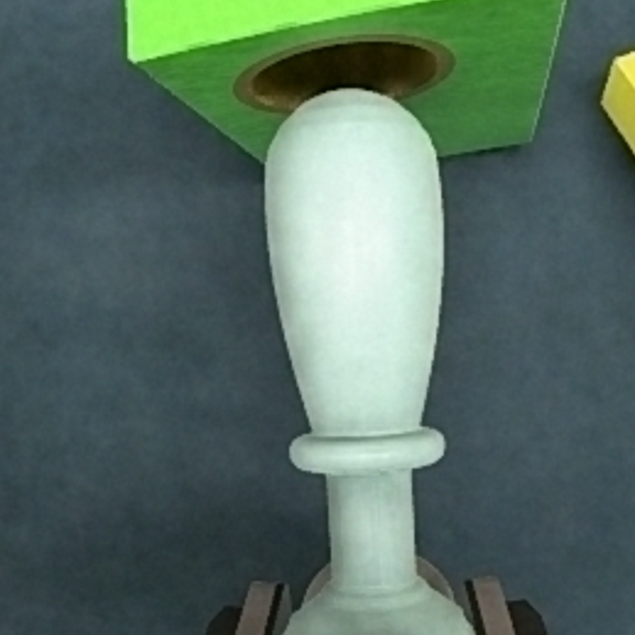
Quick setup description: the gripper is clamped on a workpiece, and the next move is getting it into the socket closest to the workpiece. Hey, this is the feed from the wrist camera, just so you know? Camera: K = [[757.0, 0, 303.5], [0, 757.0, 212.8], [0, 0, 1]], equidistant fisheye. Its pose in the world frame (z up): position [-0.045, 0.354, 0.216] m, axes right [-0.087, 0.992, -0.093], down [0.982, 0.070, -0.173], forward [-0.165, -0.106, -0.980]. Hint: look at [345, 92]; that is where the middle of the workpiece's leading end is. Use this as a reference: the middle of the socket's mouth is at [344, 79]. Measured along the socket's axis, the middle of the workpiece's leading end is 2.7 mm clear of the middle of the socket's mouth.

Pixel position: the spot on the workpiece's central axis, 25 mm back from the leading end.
[354, 222]

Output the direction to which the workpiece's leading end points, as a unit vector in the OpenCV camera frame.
[-0.05, -0.98, 0.20]

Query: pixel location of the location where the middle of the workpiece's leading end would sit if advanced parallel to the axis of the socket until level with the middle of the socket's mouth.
[343, 79]

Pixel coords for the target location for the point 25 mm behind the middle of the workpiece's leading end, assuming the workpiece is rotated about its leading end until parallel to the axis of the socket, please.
[363, 222]

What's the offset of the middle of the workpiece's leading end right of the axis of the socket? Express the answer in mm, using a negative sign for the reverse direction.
-0.2

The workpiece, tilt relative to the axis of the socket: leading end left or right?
right

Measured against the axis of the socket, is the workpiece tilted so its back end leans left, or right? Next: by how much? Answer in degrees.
4° left

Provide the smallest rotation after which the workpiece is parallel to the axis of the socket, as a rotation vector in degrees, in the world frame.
[0, 1, 4]

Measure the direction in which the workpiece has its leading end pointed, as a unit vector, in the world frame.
[-0.99, -0.14, -0.02]

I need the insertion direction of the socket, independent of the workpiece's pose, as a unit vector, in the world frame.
[-0.98, -0.20, 0.00]
